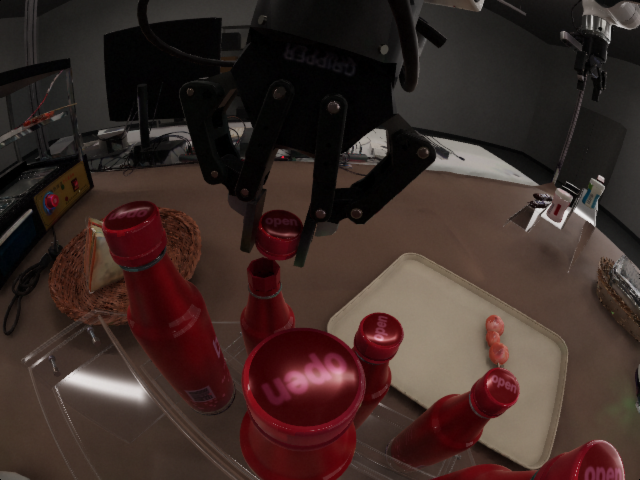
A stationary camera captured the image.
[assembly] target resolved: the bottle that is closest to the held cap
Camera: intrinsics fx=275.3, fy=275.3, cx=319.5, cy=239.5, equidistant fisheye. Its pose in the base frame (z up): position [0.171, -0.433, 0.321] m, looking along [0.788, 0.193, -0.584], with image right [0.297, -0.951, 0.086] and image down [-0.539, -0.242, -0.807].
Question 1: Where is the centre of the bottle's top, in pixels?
(263, 267)
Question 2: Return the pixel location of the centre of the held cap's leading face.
(277, 242)
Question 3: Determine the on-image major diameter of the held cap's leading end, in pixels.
45
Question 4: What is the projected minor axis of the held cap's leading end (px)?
33
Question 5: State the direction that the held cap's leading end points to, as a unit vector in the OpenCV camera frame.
[-0.25, 0.67, 0.70]
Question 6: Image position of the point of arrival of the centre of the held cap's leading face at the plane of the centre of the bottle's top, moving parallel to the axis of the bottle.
(277, 272)
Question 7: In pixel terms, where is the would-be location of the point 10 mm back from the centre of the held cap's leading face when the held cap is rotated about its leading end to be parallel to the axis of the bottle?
(277, 229)
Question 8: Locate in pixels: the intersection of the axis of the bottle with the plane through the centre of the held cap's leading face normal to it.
(261, 238)
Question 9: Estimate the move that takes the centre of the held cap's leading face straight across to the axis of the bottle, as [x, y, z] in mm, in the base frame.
[0.5, 11.7, 0.0]
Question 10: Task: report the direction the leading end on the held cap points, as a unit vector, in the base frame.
[0.11, 0.21, -0.97]
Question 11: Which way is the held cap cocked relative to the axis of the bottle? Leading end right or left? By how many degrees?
8° left
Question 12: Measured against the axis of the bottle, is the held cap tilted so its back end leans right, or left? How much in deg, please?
8° right
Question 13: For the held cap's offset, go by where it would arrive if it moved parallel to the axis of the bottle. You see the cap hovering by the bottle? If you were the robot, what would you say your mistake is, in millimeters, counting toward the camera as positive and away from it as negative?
+5.7 mm
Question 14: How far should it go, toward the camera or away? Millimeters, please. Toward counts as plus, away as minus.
-5.7 mm
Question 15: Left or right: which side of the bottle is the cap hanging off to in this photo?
right
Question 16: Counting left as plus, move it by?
10.2 mm
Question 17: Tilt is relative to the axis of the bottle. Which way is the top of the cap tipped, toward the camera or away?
toward
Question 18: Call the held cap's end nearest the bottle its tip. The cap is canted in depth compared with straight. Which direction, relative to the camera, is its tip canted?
Away from the camera
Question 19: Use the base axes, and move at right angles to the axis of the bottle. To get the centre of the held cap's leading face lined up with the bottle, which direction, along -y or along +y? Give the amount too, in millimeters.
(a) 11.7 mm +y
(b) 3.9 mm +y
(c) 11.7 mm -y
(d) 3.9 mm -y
a
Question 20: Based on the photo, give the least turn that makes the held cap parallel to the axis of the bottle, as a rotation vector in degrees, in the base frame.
[-12, 7, 0]
